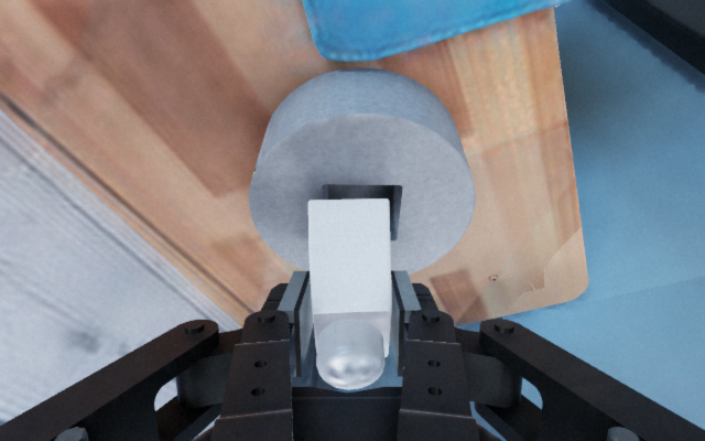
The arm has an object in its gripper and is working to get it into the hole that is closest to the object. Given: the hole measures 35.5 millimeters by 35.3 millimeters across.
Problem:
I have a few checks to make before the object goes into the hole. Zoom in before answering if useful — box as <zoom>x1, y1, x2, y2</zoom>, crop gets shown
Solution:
<zoom>250, 110, 580, 440</zoom>
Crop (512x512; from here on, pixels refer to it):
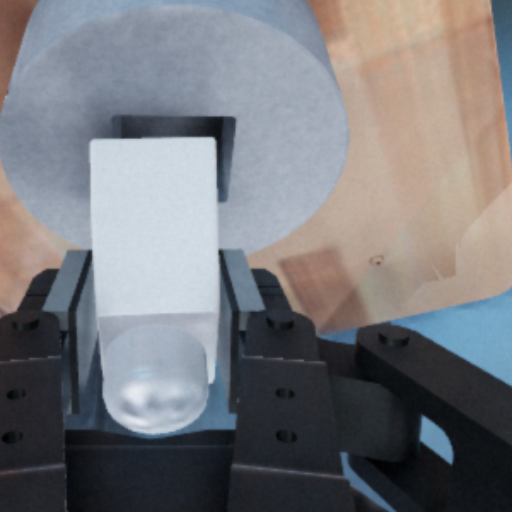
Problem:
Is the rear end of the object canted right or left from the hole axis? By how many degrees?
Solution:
right, 1°
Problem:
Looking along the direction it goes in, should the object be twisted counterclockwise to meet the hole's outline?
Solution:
No.
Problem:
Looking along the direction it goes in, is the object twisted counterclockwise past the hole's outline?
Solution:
Yes.
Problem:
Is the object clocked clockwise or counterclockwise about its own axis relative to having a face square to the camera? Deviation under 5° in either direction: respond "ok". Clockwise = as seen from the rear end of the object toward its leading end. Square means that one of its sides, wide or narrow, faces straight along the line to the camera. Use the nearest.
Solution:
ok
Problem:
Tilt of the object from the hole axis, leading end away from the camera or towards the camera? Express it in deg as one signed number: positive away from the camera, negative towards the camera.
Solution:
5
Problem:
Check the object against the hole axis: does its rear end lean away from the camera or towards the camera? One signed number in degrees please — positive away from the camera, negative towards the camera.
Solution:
-5
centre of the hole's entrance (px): (172, 161)
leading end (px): (154, 185)
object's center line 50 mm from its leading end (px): (153, 326)
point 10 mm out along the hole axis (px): (173, 185)
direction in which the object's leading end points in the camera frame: [0.00, -0.63, 0.78]
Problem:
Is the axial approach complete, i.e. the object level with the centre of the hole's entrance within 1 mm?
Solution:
no
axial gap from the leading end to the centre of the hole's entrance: 9.6 mm
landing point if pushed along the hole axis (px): (155, 162)
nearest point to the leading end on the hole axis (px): (173, 184)
